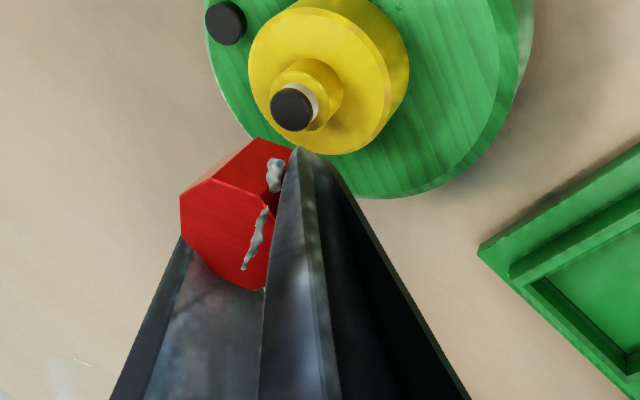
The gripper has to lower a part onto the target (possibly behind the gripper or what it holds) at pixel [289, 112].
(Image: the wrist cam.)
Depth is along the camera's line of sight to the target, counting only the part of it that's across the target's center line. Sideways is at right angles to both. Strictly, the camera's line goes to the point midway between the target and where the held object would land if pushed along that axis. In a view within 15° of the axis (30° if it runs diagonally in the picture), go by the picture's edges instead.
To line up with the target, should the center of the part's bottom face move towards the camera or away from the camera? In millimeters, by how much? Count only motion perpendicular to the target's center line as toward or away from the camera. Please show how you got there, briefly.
Leading end at [276, 191], target at [289, 112]
Gap along the axis ≈ 8.9 mm
Pushed straight on, it lands at [298, 166]
Its miss has a component of 32.5 px away from the camera
Scale that way ≈ 4.28 px/mm
Offset = 32.5 / 4.28 = 7.6 mm
=> Towards, 7.6 mm

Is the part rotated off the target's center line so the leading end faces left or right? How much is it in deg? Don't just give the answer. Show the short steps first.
Leading end at [276, 191]
10 mm back along its center line: [247, 222]
If it were straight, that would be at [248, 222]
The difference has a component of 1.3 px left
At about 6.14 px/mm, that's 1.3 / 6.14 = 0.2 mm
Its rear end leans asin(0.2 / 10) = 1° that way, so its leading end points right
=> Right, 1 degree
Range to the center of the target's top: 10.8 cm
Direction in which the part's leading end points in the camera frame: [0.42, -0.51, 0.75]
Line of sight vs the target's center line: 38 degrees
